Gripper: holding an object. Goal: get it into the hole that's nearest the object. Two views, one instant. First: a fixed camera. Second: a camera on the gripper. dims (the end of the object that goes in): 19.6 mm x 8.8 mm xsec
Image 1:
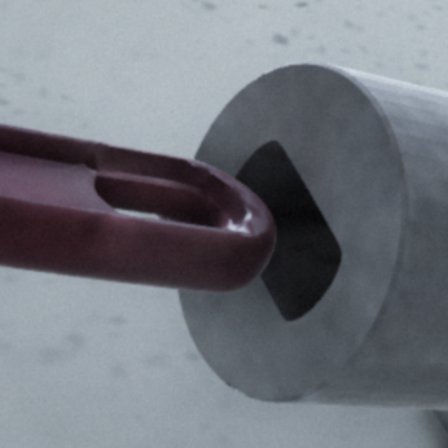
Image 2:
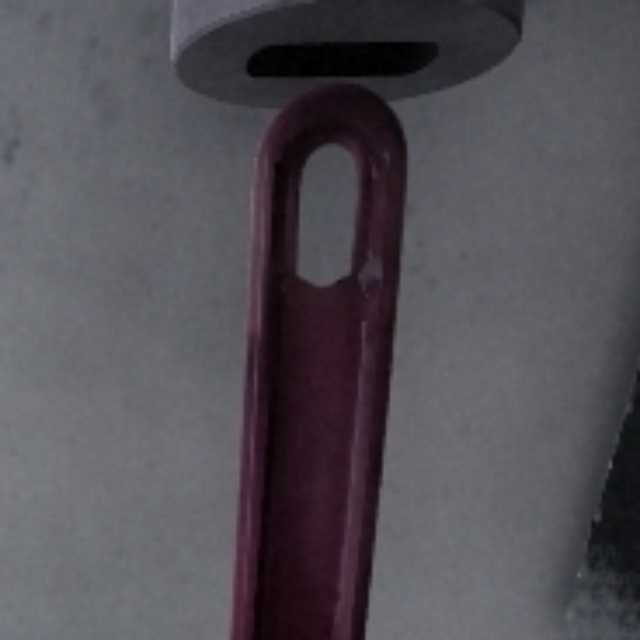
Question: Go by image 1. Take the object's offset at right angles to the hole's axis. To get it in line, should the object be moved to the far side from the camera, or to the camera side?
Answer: To the camera side, 1 mm.

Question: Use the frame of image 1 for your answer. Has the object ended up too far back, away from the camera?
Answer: Yes

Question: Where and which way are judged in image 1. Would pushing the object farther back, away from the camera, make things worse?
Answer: Yes

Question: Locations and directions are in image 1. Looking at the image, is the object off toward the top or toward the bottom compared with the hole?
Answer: It's off toward the bottom of the image.

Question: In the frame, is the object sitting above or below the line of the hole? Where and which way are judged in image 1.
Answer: Below

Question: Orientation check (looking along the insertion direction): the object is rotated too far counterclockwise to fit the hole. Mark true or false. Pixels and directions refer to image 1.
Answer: True

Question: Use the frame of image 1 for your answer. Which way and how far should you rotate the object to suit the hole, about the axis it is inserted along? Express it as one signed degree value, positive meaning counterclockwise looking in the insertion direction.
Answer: -8°
